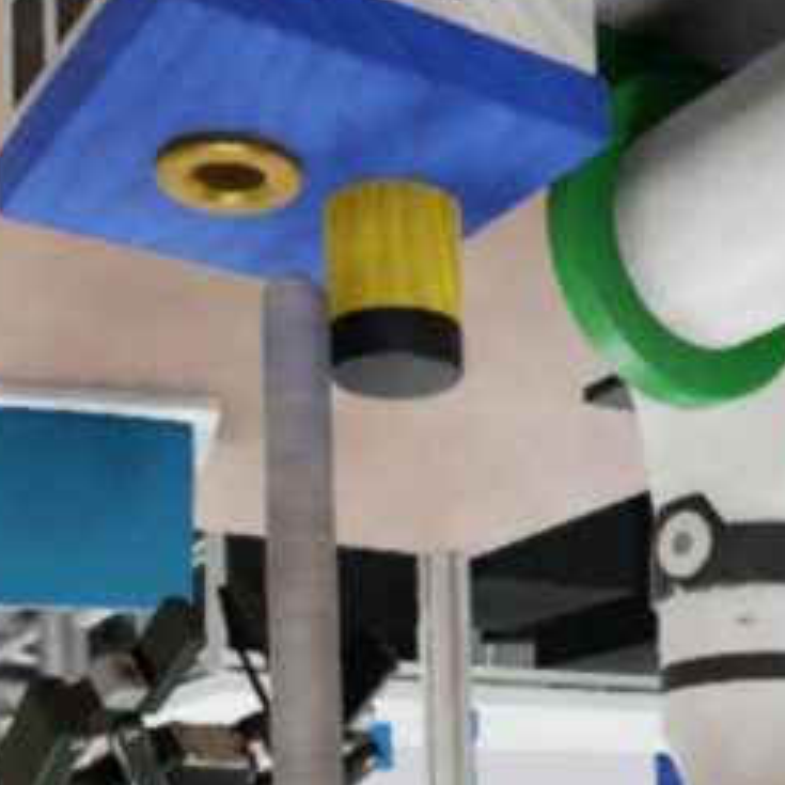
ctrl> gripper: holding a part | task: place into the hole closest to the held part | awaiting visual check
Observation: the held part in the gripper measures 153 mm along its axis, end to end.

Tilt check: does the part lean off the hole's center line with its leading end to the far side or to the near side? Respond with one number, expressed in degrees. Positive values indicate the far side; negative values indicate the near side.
+10
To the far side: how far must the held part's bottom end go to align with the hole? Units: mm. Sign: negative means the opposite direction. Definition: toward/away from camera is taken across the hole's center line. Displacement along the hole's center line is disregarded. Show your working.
Leading end at (294, 281), hole at (229, 183)
Gap along the axis ≈ 9.8 mm
Pushed straight in, it lands at (292, 199)
Its miss has a component of 13.2 px to the far side
Scale that way ≈ 3.89 px/mm
Offset = 13.2 / 3.89 = 3.4 mm
=> -3.4
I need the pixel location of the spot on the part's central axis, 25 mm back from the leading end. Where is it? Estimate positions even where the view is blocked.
(299, 478)
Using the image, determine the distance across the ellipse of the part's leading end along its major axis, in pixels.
63 px
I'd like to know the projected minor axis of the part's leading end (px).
35 px
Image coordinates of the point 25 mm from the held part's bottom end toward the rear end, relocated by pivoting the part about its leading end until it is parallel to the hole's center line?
(299, 490)
